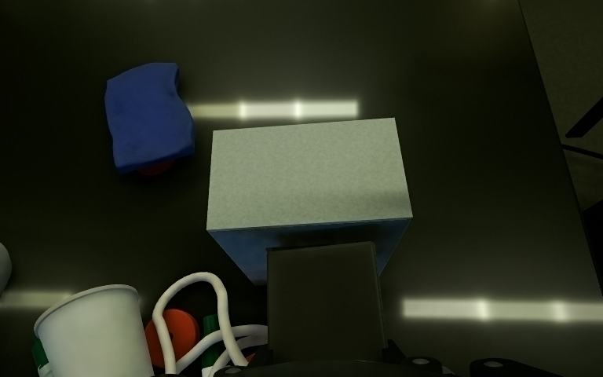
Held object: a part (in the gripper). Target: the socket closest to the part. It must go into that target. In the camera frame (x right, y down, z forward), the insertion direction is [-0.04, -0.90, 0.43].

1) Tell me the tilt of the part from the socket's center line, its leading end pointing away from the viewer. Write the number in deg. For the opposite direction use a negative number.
-2
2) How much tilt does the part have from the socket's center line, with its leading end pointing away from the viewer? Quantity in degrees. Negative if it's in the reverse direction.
-2
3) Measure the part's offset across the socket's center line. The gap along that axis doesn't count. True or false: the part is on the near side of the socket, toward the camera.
True
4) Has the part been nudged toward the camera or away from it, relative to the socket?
Toward it
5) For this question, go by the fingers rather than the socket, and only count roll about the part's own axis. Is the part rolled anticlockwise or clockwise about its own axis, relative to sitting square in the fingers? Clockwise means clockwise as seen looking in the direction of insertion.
Anticlockwise
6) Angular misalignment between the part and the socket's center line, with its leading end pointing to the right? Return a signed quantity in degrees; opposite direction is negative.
0
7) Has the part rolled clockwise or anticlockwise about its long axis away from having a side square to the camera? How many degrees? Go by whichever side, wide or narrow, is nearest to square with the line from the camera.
Anticlockwise, 7°
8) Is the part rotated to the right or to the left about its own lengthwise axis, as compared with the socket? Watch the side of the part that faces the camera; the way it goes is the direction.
Left
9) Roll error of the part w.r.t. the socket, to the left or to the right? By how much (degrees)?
Left, 8°
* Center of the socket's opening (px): (315, 252)
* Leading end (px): (323, 252)
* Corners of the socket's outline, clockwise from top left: (264, 247), (365, 241), (360, 257), (272, 262)
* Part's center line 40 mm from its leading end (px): (329, 347)
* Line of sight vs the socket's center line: 74°
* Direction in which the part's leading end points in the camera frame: [-0.05, -0.91, 0.40]
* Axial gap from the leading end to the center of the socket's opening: 8 mm
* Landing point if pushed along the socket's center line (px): (321, 236)
